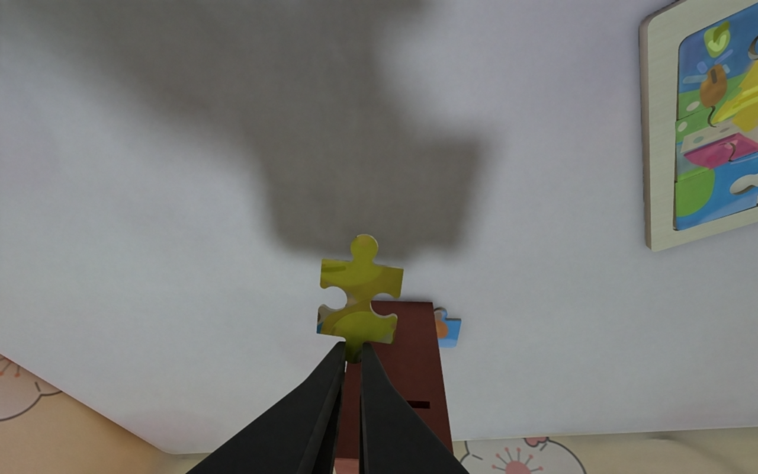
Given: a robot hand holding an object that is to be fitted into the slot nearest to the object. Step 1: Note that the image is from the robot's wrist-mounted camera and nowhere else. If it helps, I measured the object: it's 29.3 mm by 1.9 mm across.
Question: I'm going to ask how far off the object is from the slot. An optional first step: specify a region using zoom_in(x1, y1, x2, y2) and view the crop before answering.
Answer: zoom_in(170, 174, 470, 474)
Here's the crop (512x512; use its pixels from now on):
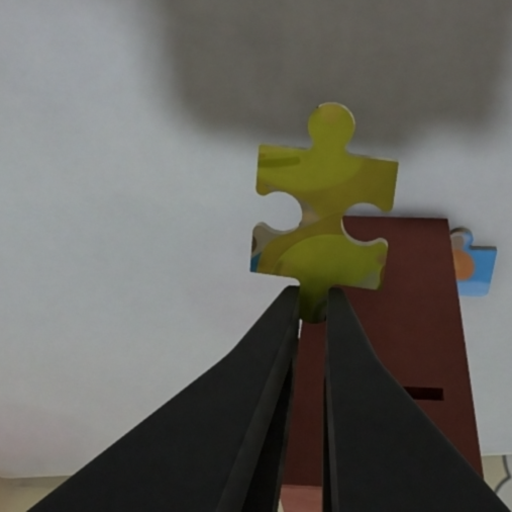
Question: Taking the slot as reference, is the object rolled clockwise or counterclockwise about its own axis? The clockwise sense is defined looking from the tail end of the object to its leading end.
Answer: clockwise
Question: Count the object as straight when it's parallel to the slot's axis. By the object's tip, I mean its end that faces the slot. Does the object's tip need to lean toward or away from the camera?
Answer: It needs to lean away from the camera.
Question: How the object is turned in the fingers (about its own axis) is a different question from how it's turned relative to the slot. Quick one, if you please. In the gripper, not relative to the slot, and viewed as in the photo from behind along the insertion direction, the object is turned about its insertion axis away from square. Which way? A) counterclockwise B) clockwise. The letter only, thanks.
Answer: B
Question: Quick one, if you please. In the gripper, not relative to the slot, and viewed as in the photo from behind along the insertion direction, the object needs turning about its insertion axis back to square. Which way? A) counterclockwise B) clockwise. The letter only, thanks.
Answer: A
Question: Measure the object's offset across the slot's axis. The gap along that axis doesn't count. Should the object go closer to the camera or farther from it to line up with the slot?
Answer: Farther
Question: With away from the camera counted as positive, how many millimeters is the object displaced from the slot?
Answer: -1.6 mm
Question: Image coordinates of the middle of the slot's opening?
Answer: (386, 391)
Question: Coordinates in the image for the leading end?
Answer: (311, 320)
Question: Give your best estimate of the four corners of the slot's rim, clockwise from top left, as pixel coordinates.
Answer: (331, 383), (443, 388), (444, 400), (330, 395)
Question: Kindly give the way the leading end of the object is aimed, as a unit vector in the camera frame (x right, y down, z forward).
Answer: [-0.11, 0.98, 0.19]
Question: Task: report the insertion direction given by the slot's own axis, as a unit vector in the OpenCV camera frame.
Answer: [0.02, 0.82, 0.57]
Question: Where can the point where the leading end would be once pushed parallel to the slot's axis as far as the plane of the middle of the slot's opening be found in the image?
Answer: (321, 401)
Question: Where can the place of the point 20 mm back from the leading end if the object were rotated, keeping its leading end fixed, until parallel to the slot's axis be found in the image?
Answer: (305, 263)
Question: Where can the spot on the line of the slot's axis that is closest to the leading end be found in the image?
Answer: (390, 310)
